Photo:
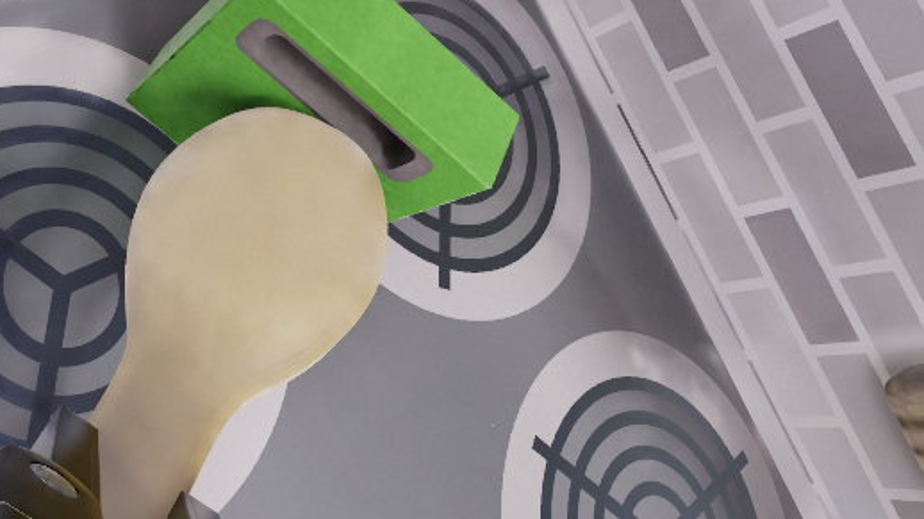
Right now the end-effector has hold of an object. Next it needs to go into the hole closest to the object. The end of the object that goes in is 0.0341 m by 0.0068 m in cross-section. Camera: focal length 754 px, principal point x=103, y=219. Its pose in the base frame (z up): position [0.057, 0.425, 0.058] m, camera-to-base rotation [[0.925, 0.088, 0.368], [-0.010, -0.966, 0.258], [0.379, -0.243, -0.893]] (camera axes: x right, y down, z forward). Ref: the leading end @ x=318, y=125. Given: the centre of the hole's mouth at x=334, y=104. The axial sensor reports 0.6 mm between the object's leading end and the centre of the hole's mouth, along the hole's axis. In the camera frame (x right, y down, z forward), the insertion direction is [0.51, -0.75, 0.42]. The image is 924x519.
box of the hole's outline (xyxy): [247, 29, 421, 172]
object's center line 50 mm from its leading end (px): x=201, y=338
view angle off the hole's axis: 49 deg
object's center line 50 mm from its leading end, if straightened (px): x=202, y=336
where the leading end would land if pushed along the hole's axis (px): x=320, y=123
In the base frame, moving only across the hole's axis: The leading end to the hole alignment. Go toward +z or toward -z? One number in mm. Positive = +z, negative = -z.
6.3
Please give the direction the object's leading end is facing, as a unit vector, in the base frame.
[0.55, 0.84, 0.02]
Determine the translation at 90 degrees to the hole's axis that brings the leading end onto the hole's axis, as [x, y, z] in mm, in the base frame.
[-1.6, 1.1, 6.3]
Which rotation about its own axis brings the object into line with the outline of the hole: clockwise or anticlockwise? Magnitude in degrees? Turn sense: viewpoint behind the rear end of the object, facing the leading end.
clockwise, 23 deg
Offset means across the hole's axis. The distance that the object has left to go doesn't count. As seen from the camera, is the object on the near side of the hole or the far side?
far
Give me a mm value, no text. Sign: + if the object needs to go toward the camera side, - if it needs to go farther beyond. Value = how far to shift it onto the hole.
6.6
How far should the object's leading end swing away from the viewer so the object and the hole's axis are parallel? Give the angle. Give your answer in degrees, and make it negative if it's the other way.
1
